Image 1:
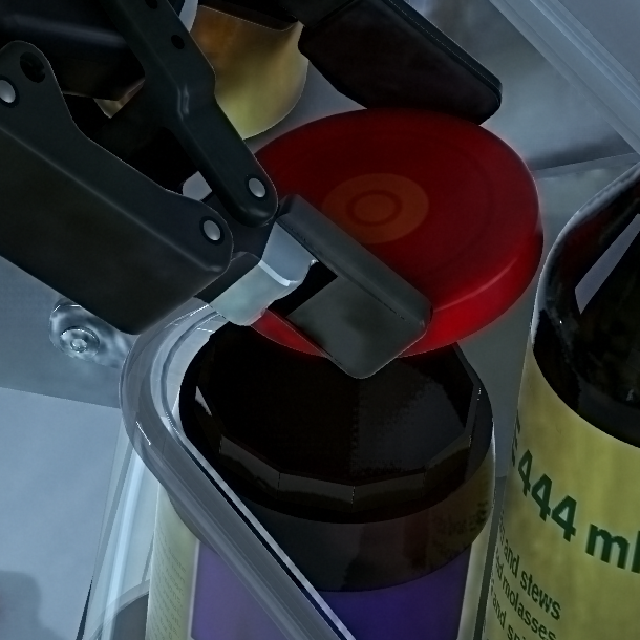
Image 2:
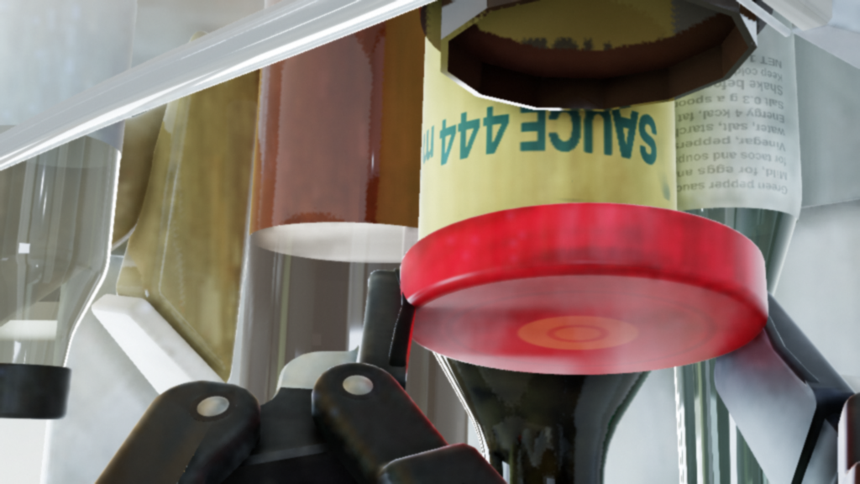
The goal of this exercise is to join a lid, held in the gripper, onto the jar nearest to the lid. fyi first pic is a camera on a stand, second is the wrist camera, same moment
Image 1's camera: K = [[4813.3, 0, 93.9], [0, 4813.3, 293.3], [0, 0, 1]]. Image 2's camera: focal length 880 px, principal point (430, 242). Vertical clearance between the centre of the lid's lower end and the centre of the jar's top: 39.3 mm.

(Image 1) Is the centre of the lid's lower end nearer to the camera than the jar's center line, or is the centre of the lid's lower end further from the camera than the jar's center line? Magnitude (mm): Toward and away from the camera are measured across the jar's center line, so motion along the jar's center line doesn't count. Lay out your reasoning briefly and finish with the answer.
Image 1: leading end at (379, 250), jar at (339, 383)
Image 2: leading end at (576, 275), jar at (591, 61)
Let g be the gap along the axis, d the offset away from image 1's camera, and s the offset to the right in image 1
s ≈ 3.9 mm
In image 1 it looks 26.9 mm out along the axis: 0.73 g + 0.68 d = 26.9
In image 2 it looks -3.0 mm across the axis (right is positive): 0.99 d - 0.12 s = -3.0
Solving: g = 39.2 mm, d = -2.6 mm
Answer: Nearer, 2.6 mm
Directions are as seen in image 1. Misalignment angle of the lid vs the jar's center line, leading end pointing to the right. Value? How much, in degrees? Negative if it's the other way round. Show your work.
Leading end at (379, 250)
10 mm back along its center line: (374, 212)
If it were straight, that would be at (385, 212)
The difference has a component of 10.7 px to the left
At about 5.16 px/mm, that's 10.7 / 5.16 = 2.1 mm
Its back end leans asin(2.1 / 10) = 12° that way, so its leading end points to the right
Answer: 12
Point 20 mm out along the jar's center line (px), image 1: (350, 311)
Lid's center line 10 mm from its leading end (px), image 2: (577, 328)
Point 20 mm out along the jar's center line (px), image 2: (592, 166)
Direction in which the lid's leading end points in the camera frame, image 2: [0.04, -0.93, 0.38]
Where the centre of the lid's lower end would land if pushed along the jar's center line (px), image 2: (574, 69)
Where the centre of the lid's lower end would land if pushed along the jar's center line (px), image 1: (357, 395)
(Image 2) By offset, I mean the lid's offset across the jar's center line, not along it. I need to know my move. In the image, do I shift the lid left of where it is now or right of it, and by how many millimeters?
Right of it, 3.0 mm
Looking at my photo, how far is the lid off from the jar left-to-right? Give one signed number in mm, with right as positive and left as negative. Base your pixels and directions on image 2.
-3.0 mm
